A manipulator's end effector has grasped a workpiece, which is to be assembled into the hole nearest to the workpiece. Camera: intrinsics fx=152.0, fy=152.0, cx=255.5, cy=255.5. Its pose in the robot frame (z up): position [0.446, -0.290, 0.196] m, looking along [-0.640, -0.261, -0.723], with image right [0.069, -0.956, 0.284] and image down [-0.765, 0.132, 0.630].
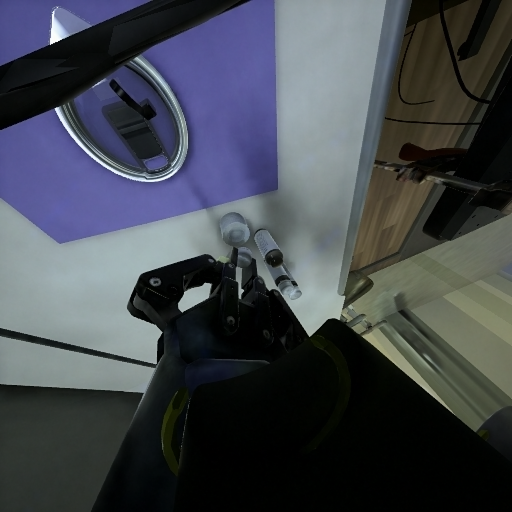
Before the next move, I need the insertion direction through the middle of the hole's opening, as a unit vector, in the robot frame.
[0.00, 0.00, -1.00]
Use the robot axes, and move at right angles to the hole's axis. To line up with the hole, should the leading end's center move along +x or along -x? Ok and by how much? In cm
1.0 cm +x
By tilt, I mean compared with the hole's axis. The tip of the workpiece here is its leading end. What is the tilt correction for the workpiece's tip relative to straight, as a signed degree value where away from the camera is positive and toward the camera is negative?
-12°
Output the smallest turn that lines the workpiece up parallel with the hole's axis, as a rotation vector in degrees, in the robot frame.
[15, -8, 0]
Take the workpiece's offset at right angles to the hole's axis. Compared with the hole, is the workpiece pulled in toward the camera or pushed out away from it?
Pushed out
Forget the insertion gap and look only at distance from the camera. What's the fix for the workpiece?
Move it toward the camera.
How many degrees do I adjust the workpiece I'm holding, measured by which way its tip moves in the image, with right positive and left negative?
-12°
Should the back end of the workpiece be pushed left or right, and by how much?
Right, 12°
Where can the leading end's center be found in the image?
[243, 254]
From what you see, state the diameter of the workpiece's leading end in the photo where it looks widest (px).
18
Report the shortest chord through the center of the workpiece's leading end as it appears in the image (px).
15
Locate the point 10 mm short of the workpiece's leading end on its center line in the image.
[242, 259]
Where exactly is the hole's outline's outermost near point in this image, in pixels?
[234, 228]
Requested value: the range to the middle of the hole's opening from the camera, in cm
20.0 cm
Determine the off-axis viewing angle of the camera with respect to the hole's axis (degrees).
34
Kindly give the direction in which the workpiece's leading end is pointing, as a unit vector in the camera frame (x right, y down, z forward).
[-0.04, -0.53, 0.85]
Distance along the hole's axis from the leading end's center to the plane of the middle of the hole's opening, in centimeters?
2.8 cm
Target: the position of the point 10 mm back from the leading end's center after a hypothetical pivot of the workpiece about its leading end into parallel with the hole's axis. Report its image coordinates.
[245, 260]
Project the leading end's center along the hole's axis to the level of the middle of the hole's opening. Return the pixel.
[238, 241]
